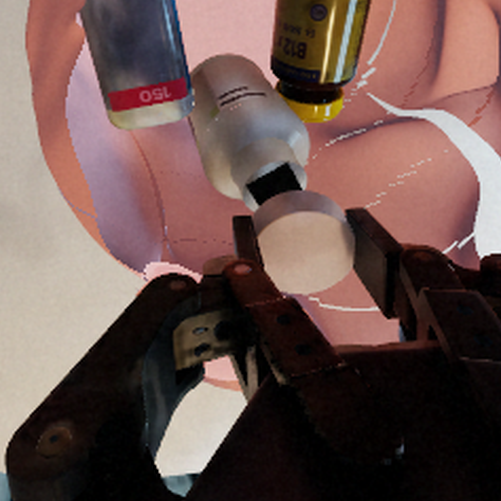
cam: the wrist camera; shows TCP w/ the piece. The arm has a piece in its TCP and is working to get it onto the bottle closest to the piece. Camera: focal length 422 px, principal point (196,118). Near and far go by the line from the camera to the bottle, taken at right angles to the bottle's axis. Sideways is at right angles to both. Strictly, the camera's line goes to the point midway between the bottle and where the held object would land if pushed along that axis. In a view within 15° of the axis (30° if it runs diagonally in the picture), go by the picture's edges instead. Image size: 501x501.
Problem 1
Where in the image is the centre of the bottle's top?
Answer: (275,188)
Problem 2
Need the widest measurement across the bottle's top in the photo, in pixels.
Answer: 68 px
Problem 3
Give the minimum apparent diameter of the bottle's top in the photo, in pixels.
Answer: 48 px
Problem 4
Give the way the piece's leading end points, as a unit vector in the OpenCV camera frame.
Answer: [0.03, -0.39, 0.92]
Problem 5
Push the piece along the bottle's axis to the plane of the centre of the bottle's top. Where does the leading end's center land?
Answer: (273,188)
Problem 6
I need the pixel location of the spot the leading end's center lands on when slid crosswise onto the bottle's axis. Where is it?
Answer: (299,232)
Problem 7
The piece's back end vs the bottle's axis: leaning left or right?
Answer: left
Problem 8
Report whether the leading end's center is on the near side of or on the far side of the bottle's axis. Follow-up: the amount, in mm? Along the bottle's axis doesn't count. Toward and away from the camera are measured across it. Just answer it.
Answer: near side, 0.6 mm
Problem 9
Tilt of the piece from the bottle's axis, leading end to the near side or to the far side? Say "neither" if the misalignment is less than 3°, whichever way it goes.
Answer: far side
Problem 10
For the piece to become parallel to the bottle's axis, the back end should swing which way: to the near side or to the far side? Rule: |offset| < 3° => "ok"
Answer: far side
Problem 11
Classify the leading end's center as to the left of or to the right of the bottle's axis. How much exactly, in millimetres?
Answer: left, 0.8 mm
